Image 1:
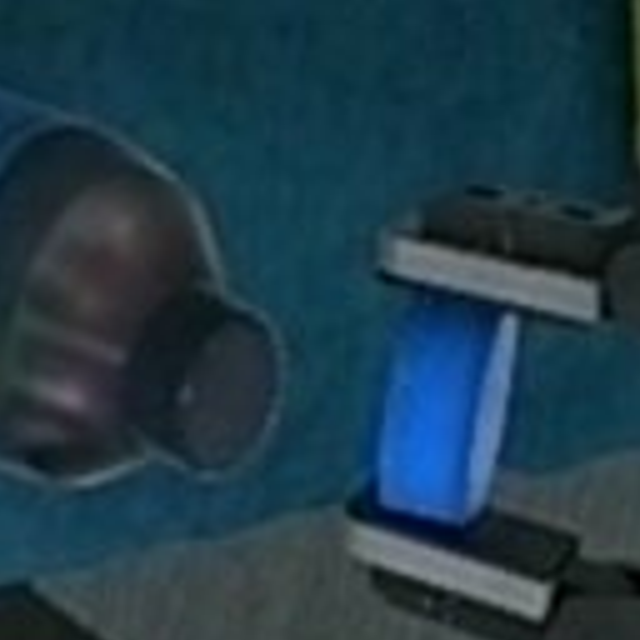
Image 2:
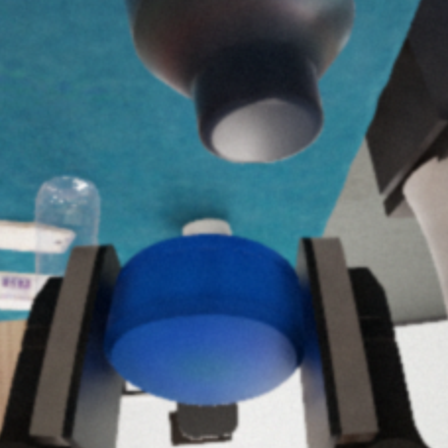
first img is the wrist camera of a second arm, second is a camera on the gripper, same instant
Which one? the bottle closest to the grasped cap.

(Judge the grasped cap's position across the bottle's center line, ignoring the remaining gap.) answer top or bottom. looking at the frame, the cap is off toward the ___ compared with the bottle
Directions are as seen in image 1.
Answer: top

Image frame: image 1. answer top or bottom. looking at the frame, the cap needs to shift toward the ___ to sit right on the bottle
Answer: bottom

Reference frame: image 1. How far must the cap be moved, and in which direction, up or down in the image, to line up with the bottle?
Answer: 14 mm down

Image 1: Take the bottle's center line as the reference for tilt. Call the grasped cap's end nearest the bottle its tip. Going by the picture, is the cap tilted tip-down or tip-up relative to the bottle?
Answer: tip-down

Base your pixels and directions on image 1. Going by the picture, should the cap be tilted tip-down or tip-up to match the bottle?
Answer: tip-up

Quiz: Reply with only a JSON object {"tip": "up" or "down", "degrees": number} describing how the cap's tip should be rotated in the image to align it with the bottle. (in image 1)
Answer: {"tip": "up", "degrees": 12}

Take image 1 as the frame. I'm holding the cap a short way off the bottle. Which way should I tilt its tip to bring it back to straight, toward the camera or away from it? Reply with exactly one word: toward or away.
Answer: away

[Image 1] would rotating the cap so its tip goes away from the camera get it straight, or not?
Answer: yes
